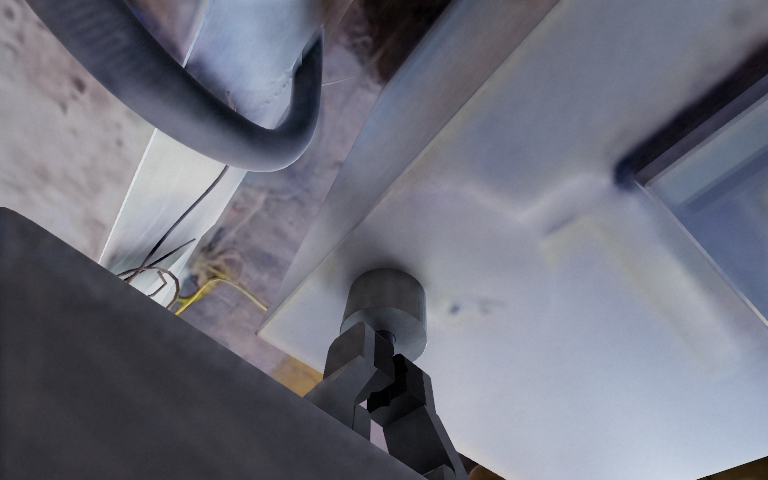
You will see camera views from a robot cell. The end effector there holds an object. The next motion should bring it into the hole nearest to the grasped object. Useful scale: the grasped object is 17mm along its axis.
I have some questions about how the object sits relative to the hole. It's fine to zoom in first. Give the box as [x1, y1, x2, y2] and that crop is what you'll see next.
[320, 280, 420, 380]
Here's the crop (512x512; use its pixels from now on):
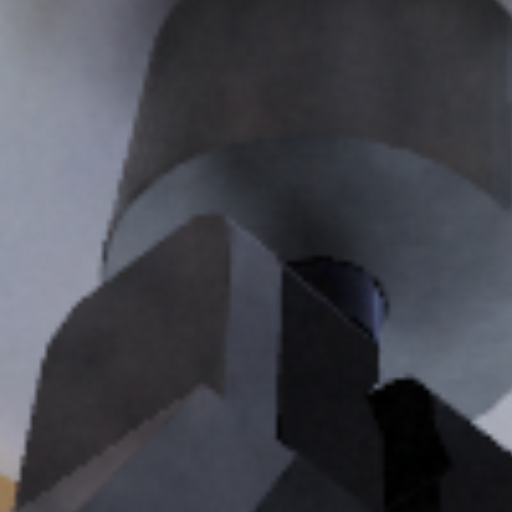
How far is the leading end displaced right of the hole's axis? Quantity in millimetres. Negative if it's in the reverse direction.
+0.2
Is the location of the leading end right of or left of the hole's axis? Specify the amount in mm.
0.2 mm right
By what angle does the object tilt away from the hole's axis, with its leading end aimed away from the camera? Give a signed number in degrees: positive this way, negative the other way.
+1
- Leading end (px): (327, 300)
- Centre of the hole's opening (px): (323, 304)
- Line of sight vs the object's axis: 46°
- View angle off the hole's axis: 47°
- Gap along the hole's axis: 1.2 mm
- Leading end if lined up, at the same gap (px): (322, 316)
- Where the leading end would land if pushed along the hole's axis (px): (328, 288)
